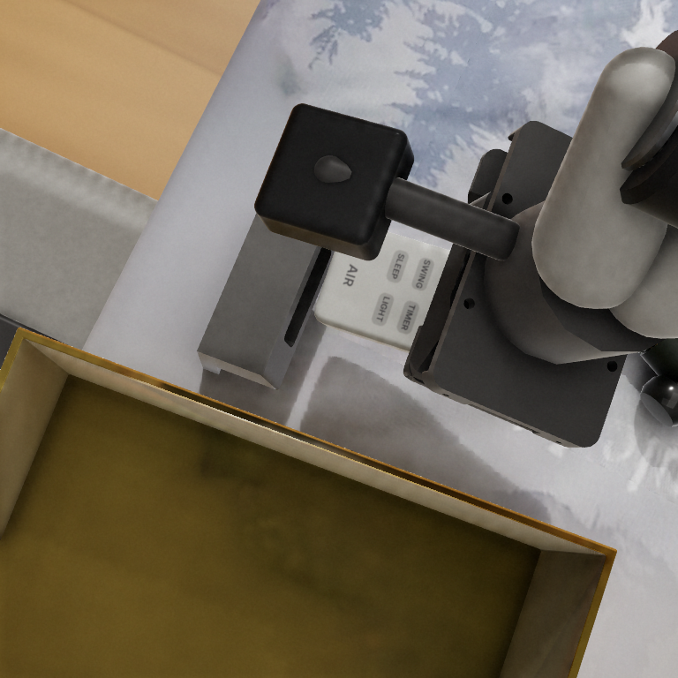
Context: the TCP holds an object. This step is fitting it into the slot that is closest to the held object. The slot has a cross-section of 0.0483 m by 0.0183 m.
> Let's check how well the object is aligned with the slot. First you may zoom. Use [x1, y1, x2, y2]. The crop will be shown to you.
[250, 140, 510, 400]
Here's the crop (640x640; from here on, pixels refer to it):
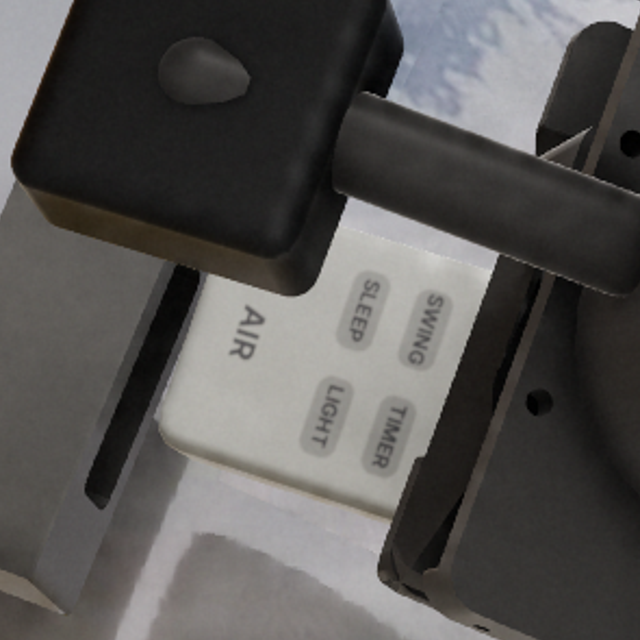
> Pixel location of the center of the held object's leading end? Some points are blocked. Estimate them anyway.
x=200, y=323
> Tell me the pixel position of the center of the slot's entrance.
x=143, y=380
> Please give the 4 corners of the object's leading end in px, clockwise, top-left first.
x=229, y=200, x=248, y=220, x=171, y=443, x=149, y=429
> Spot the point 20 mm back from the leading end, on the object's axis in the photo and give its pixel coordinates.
x=302, y=355
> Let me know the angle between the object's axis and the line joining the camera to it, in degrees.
74 deg
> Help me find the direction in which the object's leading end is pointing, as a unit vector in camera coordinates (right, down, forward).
[-0.92, -0.30, 0.25]
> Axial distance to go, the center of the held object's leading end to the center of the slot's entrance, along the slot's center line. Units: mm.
6.4 mm
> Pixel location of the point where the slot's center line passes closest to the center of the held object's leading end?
x=176, y=391
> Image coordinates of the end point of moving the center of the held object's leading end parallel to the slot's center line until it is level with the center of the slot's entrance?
x=167, y=312
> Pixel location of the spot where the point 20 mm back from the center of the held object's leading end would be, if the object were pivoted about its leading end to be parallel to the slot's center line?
x=301, y=359
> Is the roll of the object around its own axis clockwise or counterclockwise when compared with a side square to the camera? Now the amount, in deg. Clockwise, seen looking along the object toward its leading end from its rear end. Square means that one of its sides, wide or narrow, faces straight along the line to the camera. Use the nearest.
Clockwise, 7 deg
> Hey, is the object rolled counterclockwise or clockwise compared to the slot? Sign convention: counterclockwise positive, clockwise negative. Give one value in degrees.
6
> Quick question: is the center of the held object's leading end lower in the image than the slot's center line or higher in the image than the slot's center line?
Higher
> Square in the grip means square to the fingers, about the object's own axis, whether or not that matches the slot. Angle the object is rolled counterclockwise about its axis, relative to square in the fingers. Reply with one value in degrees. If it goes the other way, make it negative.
7
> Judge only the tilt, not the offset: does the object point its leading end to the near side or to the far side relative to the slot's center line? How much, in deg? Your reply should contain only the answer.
0 deg
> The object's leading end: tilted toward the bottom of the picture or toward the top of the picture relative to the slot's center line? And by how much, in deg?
Down, 2 deg
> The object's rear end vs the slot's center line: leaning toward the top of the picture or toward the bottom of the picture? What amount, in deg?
Up, 2 deg
